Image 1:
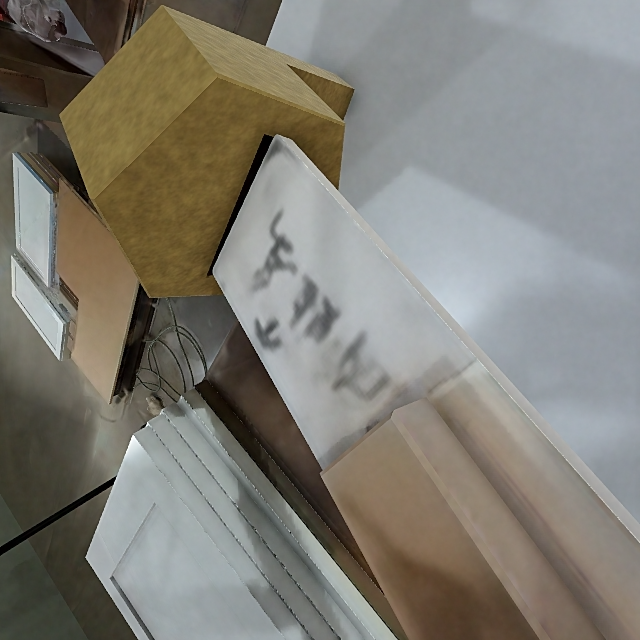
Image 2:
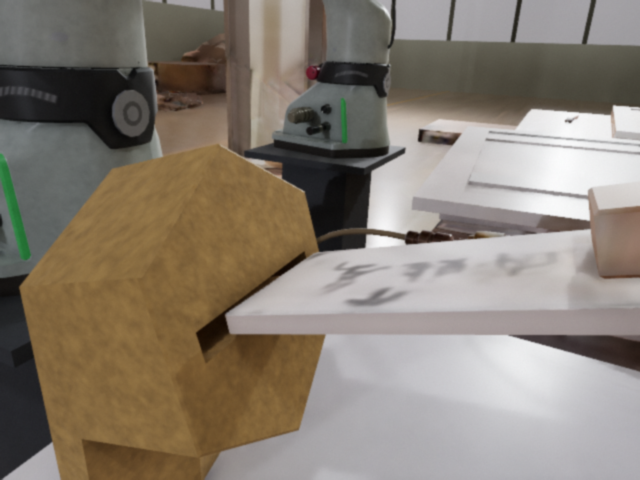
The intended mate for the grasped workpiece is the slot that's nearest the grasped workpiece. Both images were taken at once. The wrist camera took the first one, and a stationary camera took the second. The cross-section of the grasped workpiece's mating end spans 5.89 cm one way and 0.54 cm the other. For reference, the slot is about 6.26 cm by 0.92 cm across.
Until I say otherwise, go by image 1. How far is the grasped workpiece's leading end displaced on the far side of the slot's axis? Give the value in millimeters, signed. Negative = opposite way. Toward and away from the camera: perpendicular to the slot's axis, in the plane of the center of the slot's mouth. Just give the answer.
-4
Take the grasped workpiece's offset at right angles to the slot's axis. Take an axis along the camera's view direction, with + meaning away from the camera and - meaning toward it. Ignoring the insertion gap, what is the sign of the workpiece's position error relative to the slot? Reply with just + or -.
-
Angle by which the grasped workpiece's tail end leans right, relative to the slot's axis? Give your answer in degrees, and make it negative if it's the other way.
1
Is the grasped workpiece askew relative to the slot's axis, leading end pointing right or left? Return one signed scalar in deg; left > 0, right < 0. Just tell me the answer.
1
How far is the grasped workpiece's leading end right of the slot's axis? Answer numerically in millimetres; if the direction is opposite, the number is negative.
2
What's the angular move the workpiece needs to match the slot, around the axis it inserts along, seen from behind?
3 degrees counterclockwise
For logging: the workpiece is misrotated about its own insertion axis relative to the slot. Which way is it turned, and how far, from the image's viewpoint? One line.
clockwise 3 degrees
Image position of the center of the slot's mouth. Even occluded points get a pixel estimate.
(241, 216)
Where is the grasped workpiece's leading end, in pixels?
(246, 210)
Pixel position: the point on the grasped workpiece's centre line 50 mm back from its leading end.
(315, 313)
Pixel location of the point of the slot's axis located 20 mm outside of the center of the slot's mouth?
(265, 253)
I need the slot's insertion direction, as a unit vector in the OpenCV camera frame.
[-0.49, -0.75, 0.44]
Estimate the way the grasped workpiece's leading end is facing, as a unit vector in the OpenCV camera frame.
[-0.50, -0.74, 0.44]
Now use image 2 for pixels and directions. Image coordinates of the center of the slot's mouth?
(263, 297)
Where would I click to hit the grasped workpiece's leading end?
(277, 286)
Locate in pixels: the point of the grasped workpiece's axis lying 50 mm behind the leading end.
(431, 279)
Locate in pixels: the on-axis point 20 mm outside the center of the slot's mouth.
(318, 295)
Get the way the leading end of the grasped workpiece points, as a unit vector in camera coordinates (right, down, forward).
[-0.88, 0.08, 0.46]
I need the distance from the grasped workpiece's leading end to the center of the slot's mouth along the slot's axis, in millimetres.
3 mm
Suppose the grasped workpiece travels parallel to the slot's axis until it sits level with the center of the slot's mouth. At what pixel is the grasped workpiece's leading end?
(269, 287)
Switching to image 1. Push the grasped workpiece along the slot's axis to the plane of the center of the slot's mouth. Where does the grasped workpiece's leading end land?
(242, 205)
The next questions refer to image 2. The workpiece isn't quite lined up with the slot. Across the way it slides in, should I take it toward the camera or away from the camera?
toward
